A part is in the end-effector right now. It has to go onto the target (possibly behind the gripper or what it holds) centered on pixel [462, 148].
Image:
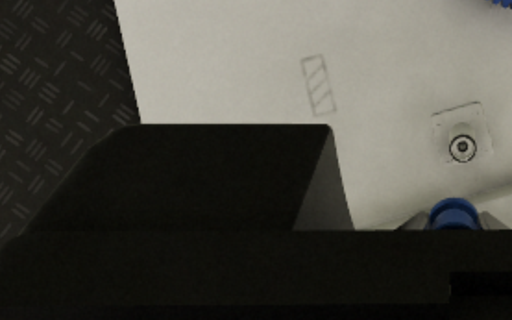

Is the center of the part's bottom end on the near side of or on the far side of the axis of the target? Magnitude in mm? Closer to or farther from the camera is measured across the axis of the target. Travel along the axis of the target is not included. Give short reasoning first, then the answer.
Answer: Leading end at [453, 224], target at [462, 148]
Gap along the axis ≈ 21.9 mm
Pushed straight on, it lands at [453, 193]
Its miss has a component of 44.2 px to the far side
Scale that way ≈ 3.38 px/mm
Offset = 44.2 / 3.38 = 13.1 mm
Answer: Far side, 13.1 mm
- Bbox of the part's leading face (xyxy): [426, 196, 481, 253]
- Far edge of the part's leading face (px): [454, 253]
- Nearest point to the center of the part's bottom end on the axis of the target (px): [464, 173]
